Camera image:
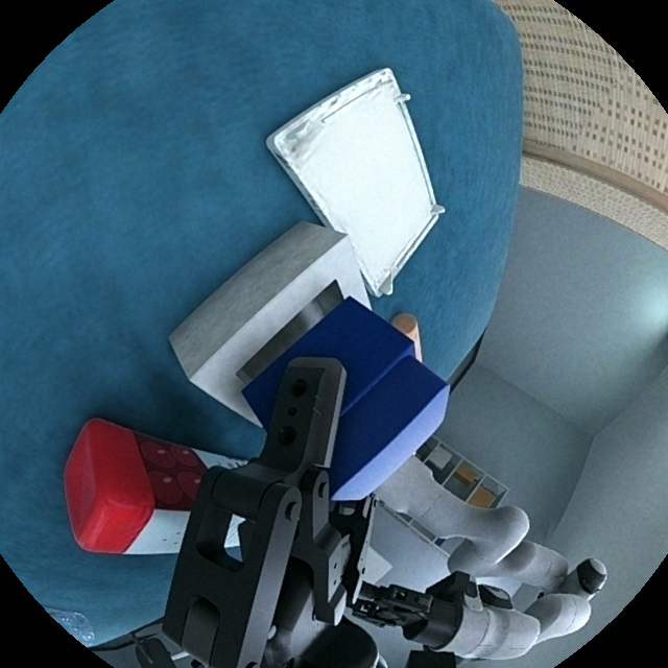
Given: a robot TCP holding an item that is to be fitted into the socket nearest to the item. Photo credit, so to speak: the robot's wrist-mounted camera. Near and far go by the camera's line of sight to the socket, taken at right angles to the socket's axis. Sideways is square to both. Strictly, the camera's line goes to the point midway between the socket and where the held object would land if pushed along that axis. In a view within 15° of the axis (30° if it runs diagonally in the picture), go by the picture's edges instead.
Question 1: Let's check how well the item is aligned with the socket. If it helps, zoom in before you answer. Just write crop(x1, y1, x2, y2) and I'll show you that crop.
crop(200, 180, 530, 510)
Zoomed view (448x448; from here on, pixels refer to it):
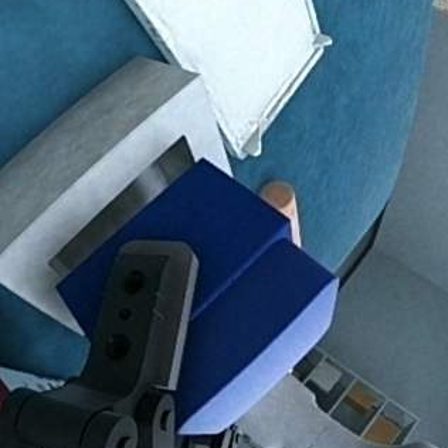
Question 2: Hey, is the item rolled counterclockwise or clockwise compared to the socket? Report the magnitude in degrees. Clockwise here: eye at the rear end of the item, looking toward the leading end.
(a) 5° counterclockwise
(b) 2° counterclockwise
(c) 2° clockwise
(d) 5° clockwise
b
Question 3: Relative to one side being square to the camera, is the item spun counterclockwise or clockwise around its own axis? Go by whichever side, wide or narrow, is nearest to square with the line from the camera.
Clockwise
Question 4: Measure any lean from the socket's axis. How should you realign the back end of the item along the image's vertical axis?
Tilt it up
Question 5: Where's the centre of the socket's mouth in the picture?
(151, 244)
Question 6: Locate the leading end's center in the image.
(163, 263)
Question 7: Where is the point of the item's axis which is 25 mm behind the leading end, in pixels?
(205, 306)
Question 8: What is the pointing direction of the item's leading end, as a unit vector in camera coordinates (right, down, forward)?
[-0.61, -0.53, 0.59]
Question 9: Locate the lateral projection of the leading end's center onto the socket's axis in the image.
(168, 257)
